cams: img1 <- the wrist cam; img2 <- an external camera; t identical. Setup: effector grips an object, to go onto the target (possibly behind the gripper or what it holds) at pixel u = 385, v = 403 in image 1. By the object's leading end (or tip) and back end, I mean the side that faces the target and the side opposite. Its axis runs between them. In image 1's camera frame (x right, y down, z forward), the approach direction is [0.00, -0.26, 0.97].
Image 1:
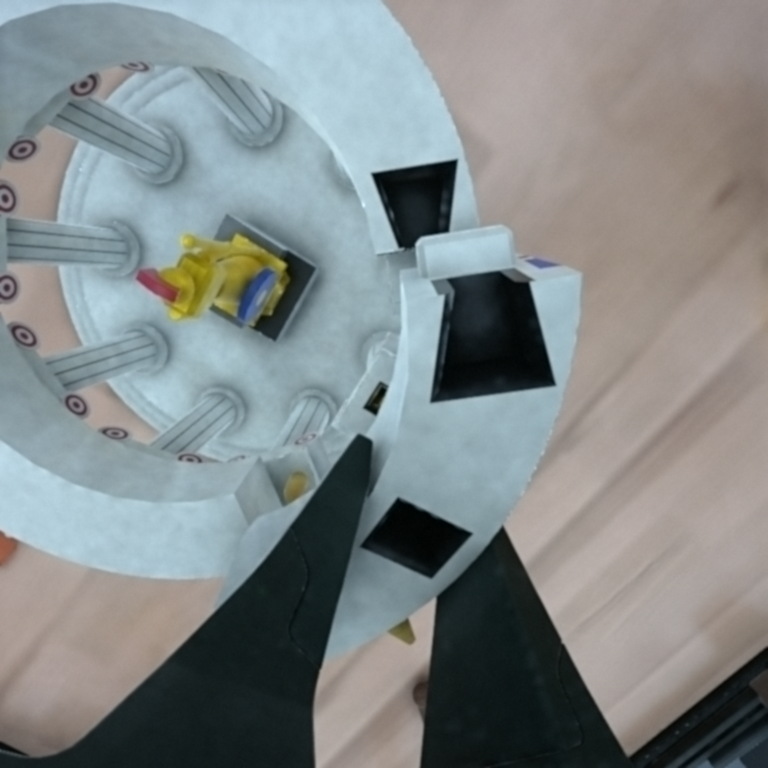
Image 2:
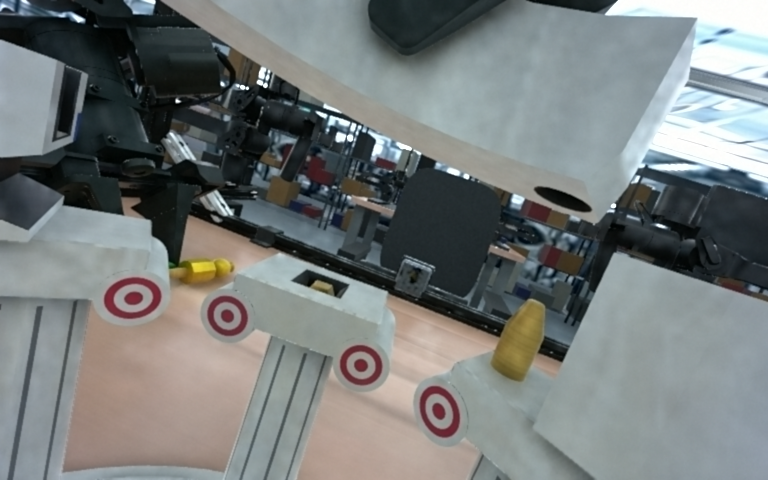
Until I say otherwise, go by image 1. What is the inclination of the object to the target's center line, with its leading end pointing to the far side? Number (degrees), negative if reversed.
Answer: -10
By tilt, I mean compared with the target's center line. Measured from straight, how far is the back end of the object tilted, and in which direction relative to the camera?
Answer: 10°, away from the camera
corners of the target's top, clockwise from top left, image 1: (381, 347), (437, 381), (388, 454), (334, 424)
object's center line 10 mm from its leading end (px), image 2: (390, 63)
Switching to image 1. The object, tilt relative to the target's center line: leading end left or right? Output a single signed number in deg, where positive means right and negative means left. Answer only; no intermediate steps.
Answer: 0
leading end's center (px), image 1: (385, 442)
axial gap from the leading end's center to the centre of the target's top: 41.3 mm
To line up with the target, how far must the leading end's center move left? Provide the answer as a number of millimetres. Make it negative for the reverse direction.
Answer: 0.0
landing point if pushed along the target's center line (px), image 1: (385, 397)
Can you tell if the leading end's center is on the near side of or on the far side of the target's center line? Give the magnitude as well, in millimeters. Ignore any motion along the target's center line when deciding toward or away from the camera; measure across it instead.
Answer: near side, 2.0 mm
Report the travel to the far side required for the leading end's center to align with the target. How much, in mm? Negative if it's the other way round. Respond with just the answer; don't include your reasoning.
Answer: 2.0
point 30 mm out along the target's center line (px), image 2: (361, 160)
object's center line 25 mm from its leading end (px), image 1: (386, 508)
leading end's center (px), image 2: (369, 106)
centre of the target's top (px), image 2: (322, 282)
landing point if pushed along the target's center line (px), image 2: (314, 281)
